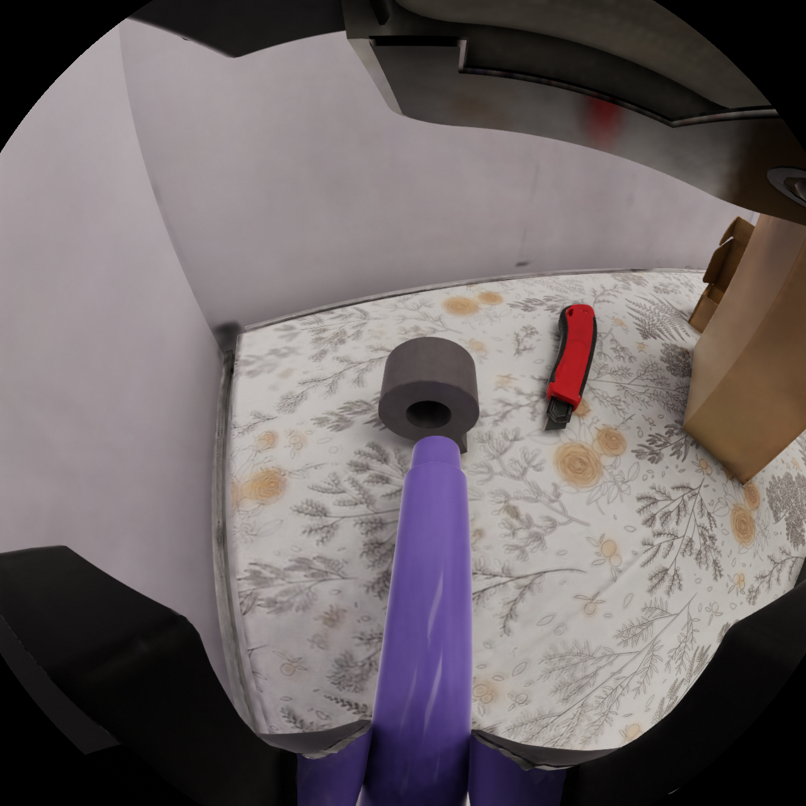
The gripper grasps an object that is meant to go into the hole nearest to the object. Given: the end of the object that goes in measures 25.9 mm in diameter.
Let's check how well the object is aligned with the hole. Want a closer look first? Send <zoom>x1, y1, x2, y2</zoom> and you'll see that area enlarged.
<zoom>260, 370, 590, 700</zoom>
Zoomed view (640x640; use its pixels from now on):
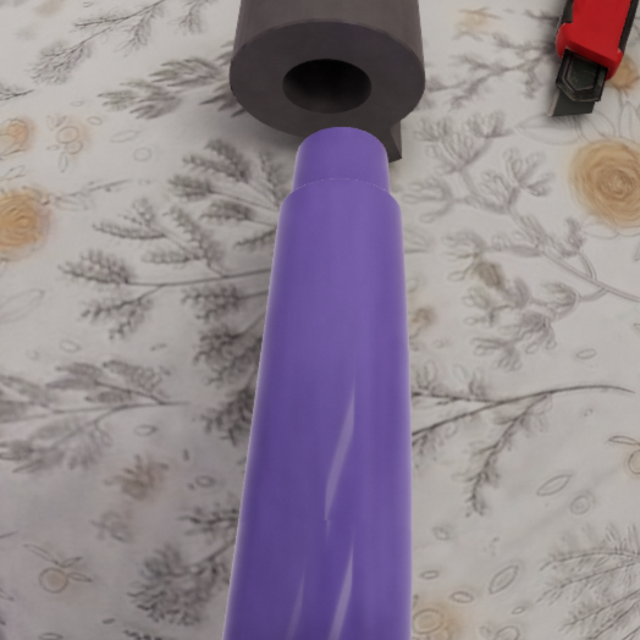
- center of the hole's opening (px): [326, 87]
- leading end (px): [341, 156]
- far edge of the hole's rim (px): [326, 113]
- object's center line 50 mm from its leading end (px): [336, 321]
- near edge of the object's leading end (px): [343, 124]
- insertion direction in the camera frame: [0.08, -0.77, 0.63]
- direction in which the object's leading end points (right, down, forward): [0.09, -0.64, 0.76]
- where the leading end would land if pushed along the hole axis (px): [343, 84]
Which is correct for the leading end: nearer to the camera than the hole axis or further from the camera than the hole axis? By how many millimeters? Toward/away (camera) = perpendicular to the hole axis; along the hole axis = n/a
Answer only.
nearer, 1.7 mm
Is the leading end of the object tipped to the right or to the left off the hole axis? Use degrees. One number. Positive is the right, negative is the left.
0
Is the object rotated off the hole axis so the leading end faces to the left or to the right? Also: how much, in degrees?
0°
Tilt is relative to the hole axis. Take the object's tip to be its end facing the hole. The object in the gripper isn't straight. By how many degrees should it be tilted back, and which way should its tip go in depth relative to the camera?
11°, tip toward the camera
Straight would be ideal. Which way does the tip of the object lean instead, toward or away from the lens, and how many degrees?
Away from the lens, 11°
